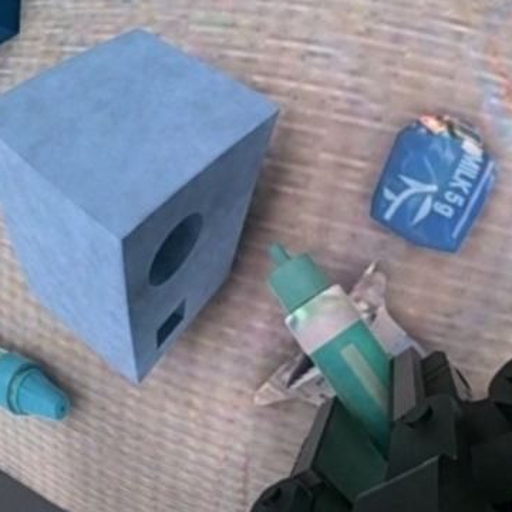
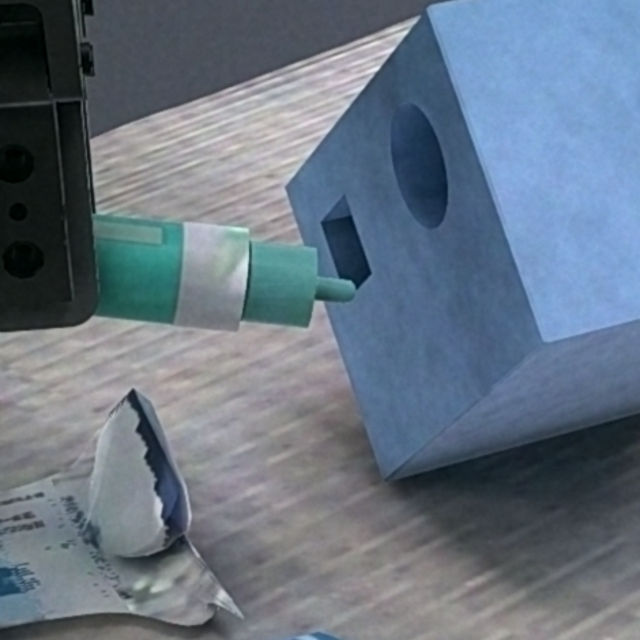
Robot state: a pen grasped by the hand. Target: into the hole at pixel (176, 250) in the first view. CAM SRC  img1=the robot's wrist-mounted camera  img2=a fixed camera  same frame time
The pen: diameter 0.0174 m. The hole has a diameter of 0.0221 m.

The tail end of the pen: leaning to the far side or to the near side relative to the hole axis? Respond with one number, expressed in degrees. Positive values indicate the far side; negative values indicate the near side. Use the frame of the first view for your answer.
-6

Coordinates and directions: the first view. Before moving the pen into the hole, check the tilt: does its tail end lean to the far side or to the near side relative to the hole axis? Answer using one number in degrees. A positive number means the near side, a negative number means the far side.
6

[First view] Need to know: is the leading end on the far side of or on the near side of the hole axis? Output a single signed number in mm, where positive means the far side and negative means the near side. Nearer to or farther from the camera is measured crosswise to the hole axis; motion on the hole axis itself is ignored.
11.1

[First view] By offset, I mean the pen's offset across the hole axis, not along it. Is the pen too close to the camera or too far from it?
Too far
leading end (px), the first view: (272, 244)
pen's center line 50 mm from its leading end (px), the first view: (379, 399)
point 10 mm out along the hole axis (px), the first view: (207, 272)
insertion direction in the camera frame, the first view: [-0.84, -0.54, 0.02]
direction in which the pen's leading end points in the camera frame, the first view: [-0.57, -0.80, 0.18]
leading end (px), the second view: (356, 293)
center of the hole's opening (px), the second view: (418, 165)
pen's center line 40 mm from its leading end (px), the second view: (116, 267)
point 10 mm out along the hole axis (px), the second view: (365, 177)
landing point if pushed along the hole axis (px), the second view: (453, 269)
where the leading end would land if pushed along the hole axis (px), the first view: (219, 209)

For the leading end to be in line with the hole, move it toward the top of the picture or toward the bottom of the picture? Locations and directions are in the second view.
up

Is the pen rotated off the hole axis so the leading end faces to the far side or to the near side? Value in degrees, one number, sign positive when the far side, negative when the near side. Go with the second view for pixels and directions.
-14

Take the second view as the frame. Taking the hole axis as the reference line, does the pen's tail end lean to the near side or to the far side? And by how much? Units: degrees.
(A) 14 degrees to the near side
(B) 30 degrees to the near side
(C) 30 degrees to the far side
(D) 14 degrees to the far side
D
